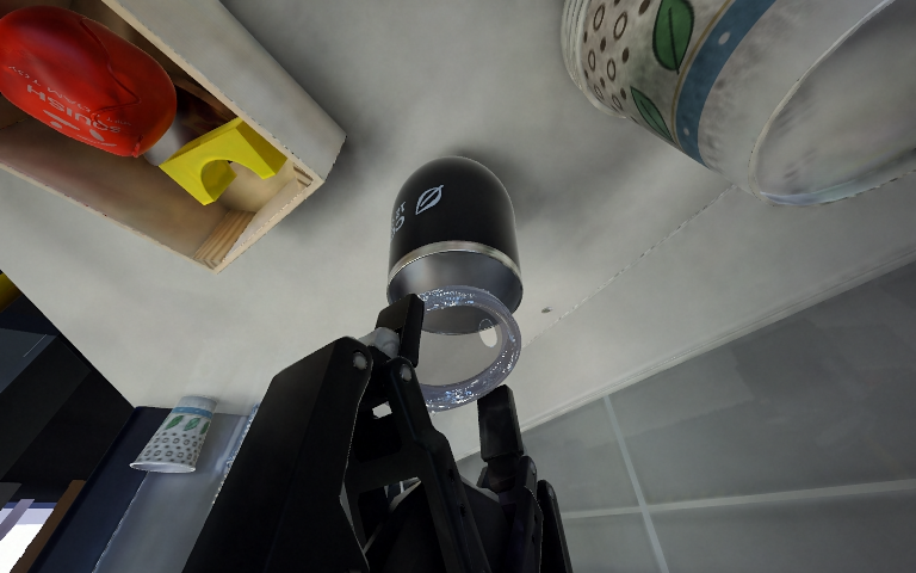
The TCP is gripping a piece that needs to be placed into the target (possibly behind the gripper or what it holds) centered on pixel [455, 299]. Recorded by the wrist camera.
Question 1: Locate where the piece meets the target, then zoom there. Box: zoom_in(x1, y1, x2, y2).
zoom_in(350, 190, 590, 430)
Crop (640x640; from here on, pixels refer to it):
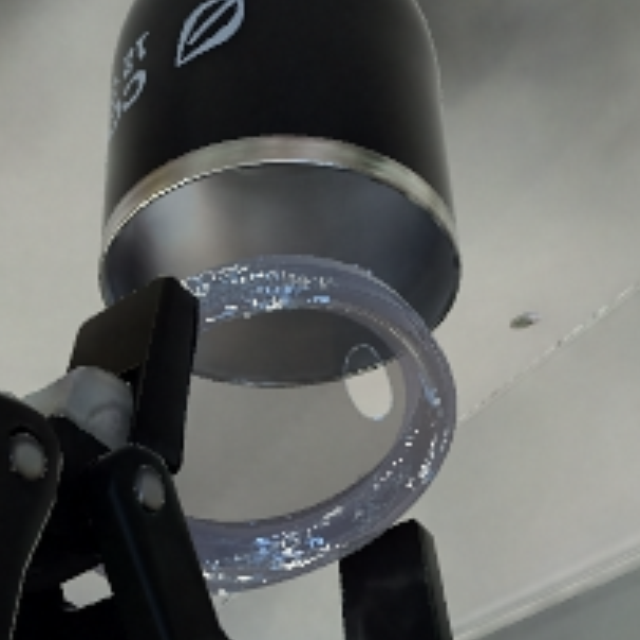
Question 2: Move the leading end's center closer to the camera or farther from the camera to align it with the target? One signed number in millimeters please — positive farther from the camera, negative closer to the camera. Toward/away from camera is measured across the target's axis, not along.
-10.9
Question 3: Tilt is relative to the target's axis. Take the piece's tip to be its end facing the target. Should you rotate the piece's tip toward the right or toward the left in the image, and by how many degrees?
Toward the right, 11°
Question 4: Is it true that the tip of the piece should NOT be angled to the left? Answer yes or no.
yes
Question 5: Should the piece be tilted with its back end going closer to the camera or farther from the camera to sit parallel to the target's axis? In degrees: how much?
19° farther
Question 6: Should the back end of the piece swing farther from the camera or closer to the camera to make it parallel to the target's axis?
farther
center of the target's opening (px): [281, 293]
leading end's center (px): [263, 401]
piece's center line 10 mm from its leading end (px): [272, 433]
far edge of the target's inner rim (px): [281, 385]
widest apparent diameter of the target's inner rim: 349 px
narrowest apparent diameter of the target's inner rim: 216 px
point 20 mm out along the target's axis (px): [283, 371]
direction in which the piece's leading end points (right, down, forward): [-0.22, -0.49, 0.84]
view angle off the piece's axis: 42°
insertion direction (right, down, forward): [-0.03, -0.76, 0.65]
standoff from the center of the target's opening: 20.5 mm
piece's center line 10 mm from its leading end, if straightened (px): [263, 444]
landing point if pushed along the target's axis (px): [262, 323]
